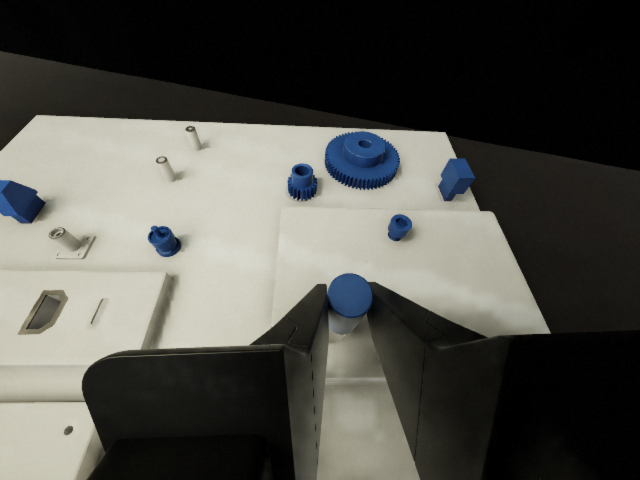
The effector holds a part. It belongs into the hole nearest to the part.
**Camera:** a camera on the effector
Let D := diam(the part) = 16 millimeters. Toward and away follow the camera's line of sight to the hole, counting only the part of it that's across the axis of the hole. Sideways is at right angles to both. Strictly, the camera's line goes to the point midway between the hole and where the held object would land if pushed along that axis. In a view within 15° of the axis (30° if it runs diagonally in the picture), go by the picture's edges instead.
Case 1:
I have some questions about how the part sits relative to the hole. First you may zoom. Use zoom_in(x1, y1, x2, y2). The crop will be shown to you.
zoom_in(260, 260, 390, 390)
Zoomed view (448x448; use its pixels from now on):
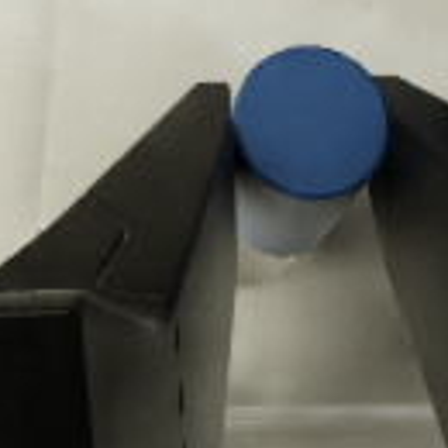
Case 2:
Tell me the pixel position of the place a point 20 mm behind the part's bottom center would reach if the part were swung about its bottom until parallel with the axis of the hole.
(299, 155)
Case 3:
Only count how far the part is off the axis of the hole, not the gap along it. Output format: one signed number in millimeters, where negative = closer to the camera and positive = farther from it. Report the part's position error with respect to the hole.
4.8
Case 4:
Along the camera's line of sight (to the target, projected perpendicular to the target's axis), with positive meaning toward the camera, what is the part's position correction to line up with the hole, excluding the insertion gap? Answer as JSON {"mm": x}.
{"mm": 4.8}
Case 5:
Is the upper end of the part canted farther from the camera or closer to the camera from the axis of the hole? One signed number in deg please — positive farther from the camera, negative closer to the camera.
-8
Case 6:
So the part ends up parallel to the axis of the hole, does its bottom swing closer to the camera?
yes
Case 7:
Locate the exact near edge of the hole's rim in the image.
(224, 282)
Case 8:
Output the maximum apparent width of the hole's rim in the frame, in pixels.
114
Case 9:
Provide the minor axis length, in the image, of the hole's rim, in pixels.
109
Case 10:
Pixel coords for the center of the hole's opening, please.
(244, 228)
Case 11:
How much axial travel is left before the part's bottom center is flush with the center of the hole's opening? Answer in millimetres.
3.5 mm
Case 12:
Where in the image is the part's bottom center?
(281, 201)
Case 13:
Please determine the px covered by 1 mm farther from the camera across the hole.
6.6
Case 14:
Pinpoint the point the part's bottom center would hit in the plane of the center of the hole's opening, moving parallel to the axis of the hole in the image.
(278, 208)
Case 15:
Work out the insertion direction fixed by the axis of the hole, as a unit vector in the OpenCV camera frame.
[-0.05, 0.55, 0.83]
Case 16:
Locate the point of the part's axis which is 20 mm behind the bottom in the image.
(290, 175)
